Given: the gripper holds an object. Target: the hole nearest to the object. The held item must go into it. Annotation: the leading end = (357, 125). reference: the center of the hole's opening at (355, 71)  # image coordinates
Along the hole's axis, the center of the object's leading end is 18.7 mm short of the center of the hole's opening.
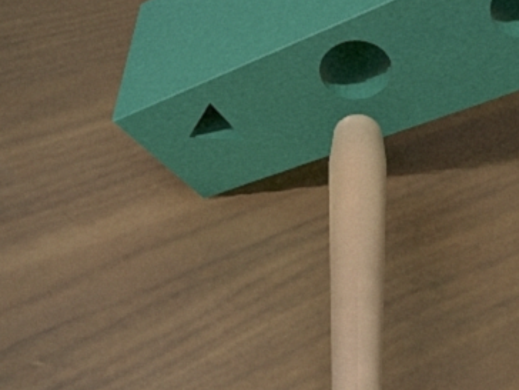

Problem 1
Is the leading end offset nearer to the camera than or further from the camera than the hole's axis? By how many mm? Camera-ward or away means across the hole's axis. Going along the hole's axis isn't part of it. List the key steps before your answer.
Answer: Leading end at (357, 125), hole at (355, 71)
Gap along the axis ≈ 18.7 mm
Pushed straight in, it lands at (356, 81)
Its miss has a component of 9.9 px further from the camera
Scale that way ≈ 2.55 px/mm
Offset = 9.9 / 2.55 = 3.9 mm
Final answer: 3.9 mm further
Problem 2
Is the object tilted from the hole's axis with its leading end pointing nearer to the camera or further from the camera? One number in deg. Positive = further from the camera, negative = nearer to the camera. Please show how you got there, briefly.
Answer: Leading end at (357, 125)
50 mm back along its center line: (357, 277)
If it were straight, that would be at (362, 269)
The difference has a component of 8.1 px further from the camera
At about 1.9 px/mm, that's 8.1 / 1.9 = 4.3 mm
Its tail end leans asin(4.3 / 50) = 5° that way, so its leading end points nearer to the camera
Final answer: -5
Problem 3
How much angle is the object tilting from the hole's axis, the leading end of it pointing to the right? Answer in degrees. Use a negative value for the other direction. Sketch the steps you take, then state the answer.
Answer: Leading end at (357, 125)
50 mm back along its center line: (357, 277)
If it were straight, that would be at (362, 269)
The difference has a component of 5.2 px to the left
At about 3.82 px/mm, that's 5.2 / 3.82 = 1.4 mm
Its tail end leans asin(1.4 / 50) = 2° that way, so its leading end points to the right
Final answer: 2
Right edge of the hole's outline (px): (392, 70)
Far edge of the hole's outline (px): (356, 99)
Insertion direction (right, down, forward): [-0.02, -0.88, 0.48]
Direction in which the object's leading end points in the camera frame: [0.00, -0.91, 0.40]
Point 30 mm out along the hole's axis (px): (357, 145)
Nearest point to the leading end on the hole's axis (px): (357, 115)
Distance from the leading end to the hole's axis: 3.9 mm
